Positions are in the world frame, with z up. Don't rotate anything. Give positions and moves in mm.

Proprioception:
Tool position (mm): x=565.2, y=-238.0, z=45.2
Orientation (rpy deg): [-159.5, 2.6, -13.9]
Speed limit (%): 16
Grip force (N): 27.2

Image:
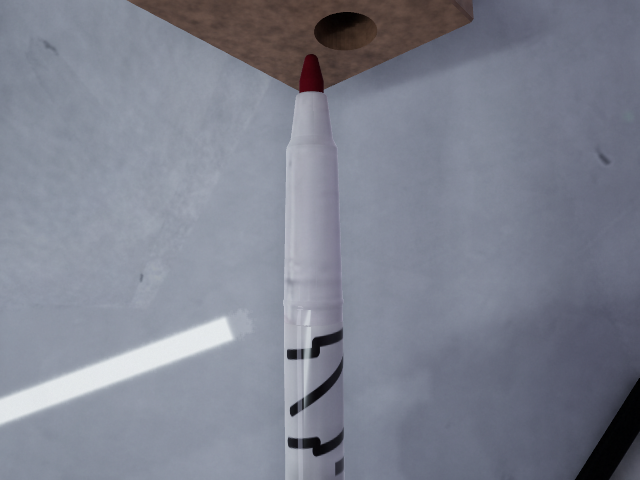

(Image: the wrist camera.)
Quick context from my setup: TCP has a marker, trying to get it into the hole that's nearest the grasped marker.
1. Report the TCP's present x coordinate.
565.2

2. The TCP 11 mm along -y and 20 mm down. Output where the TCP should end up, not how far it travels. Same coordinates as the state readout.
x=565.2, y=-249.0, z=25.2
